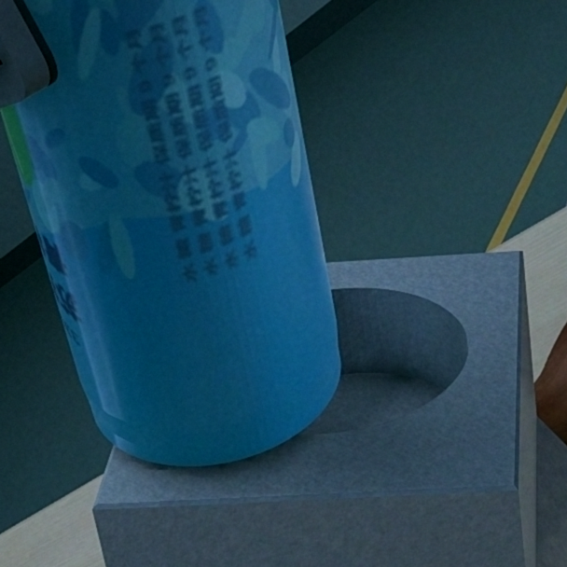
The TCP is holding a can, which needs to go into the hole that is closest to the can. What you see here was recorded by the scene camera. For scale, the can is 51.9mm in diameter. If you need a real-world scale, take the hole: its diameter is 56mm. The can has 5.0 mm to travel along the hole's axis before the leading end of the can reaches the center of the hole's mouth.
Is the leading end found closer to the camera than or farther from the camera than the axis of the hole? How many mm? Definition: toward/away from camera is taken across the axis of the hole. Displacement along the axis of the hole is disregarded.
10 mm closer
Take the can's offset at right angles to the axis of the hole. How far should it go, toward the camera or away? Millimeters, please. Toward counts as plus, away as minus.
-10 mm
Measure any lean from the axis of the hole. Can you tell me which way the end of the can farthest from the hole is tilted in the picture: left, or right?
Left
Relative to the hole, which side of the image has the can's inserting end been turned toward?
Right
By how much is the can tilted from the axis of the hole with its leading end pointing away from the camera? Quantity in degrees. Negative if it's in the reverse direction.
+7
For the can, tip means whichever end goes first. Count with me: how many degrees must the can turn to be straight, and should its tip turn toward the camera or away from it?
7 degrees, toward the camera.
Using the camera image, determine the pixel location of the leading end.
[216, 381]
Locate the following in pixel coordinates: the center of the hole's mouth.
[334, 356]
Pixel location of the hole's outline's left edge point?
[200, 379]
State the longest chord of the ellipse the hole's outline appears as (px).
270
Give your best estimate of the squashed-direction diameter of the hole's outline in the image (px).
142
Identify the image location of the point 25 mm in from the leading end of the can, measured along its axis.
[192, 282]
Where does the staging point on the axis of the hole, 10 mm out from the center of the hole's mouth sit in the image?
[328, 315]
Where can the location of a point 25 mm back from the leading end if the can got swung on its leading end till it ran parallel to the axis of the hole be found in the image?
[196, 273]
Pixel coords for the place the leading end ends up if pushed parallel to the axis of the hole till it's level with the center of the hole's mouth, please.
[220, 401]
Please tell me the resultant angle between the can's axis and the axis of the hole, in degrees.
7
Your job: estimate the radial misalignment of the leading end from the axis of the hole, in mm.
26
